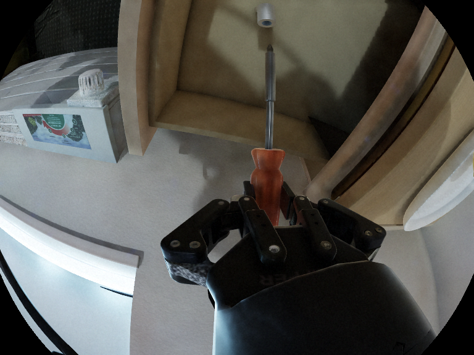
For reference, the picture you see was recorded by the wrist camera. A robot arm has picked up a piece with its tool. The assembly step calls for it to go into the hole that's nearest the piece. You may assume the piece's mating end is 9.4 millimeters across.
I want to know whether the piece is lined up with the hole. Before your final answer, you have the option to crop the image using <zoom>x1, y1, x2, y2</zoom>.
<zoom>230, 0, 330, 100</zoom>
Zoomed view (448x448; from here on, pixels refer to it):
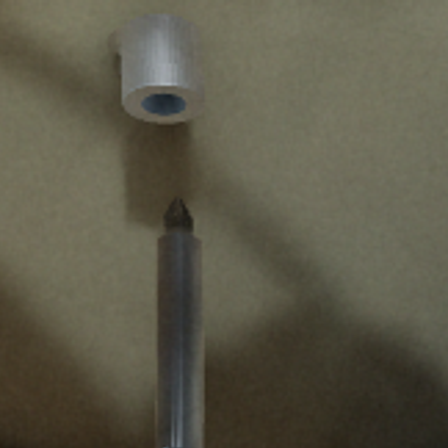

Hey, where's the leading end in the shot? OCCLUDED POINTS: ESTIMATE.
(177, 197)

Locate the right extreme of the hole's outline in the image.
(186, 104)

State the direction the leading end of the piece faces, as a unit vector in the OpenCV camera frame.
[0.02, -0.97, -0.24]

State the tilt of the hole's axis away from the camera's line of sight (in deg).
57

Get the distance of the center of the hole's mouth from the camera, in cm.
20.3 cm

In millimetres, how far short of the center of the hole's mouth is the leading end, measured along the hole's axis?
29.8 mm

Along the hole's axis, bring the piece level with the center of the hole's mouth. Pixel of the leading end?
(173, 88)

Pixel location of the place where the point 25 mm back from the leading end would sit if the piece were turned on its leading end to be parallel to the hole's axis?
(180, 301)

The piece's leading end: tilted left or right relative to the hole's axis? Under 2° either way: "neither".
neither

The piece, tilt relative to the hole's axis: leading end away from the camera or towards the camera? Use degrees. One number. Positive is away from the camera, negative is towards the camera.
4

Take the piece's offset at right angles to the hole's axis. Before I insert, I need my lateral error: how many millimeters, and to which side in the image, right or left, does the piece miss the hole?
2.3 mm, right

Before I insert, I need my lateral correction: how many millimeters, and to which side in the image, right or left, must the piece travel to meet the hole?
2.3 mm, left

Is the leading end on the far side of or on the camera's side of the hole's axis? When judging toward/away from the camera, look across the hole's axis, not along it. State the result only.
camera's side

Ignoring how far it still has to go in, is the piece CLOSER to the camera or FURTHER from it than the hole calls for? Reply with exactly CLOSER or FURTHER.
CLOSER
